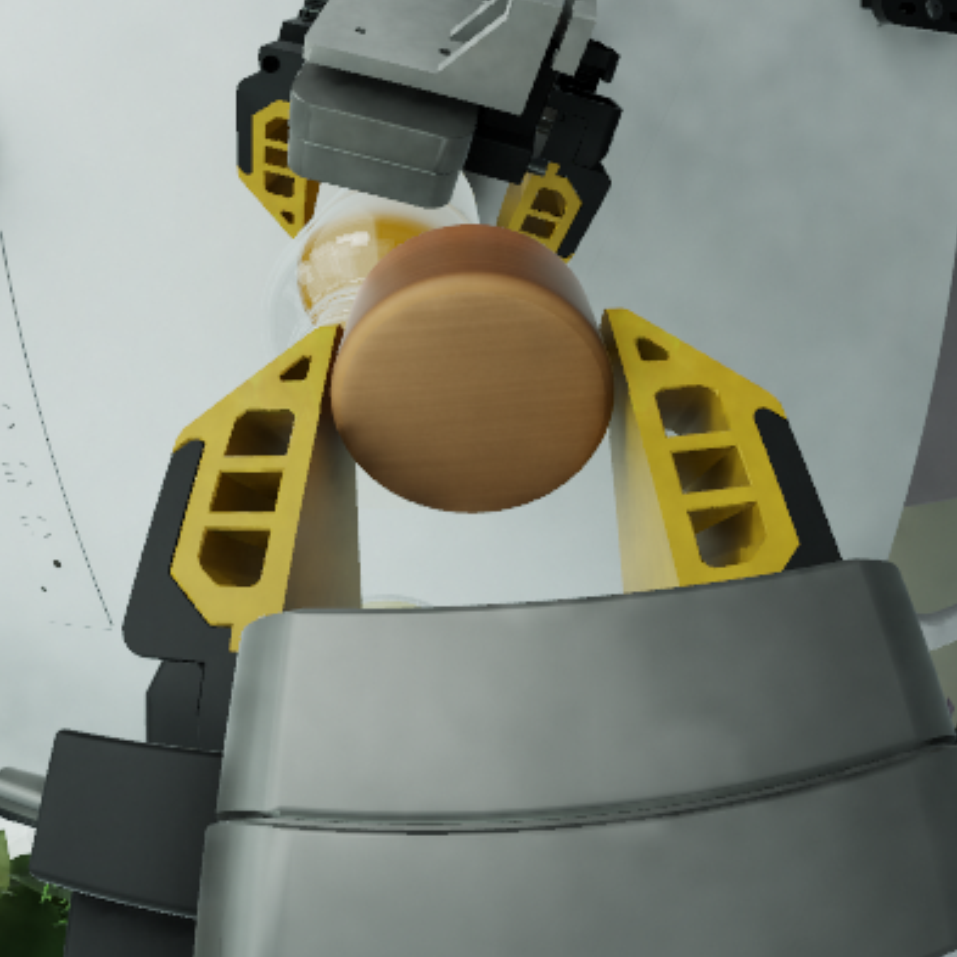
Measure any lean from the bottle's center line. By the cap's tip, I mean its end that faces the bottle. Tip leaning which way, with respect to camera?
Toward the camera.
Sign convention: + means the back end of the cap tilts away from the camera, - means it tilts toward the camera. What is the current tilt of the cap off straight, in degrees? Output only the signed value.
+7.8
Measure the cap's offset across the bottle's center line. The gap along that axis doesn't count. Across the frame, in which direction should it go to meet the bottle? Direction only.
left
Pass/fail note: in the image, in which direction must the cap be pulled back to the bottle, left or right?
Left
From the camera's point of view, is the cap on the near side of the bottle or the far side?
The near side.
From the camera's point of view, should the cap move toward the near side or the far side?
Toward the far side.
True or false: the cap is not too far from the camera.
True
